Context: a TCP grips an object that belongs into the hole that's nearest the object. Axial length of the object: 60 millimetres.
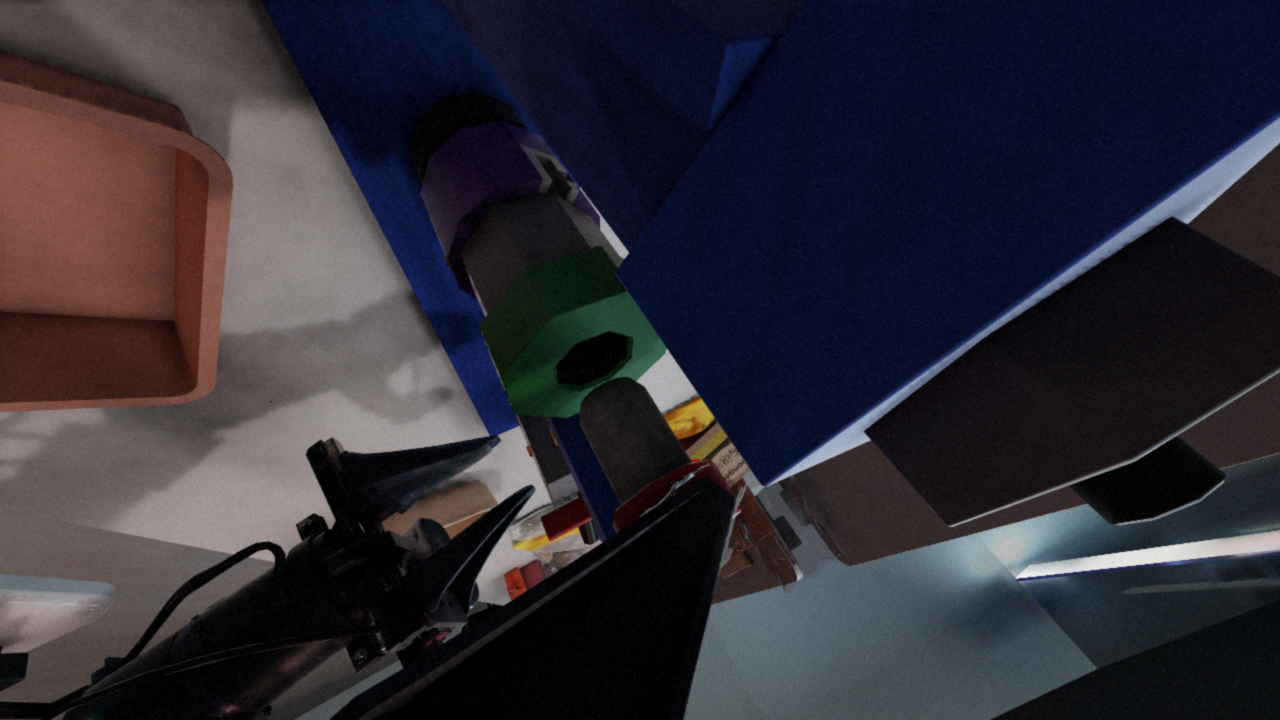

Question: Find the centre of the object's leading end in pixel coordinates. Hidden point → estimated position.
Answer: (607,395)
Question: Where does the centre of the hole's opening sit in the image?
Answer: (594,362)
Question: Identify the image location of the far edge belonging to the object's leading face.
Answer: (613,406)
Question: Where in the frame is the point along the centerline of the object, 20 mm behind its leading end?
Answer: (635,445)
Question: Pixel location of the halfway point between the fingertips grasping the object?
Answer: (695,503)
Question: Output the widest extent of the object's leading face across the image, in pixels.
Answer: 65
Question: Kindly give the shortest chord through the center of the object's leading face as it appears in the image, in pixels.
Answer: 27
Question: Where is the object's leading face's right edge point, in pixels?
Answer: (635,379)
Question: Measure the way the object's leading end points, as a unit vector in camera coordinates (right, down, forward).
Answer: [-0.48, -0.75, 0.45]
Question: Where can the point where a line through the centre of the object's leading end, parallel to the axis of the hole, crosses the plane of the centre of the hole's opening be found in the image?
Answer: (591,367)
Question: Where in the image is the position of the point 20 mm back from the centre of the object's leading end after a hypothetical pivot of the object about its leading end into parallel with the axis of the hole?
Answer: (635,445)
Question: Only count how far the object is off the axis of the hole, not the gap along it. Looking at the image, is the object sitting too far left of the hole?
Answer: Yes
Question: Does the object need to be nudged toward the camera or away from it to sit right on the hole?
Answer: Toward it
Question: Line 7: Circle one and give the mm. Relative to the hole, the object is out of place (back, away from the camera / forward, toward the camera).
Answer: Back, away from the camera, 2.4 mm
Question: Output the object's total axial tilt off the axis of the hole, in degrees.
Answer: 0.7
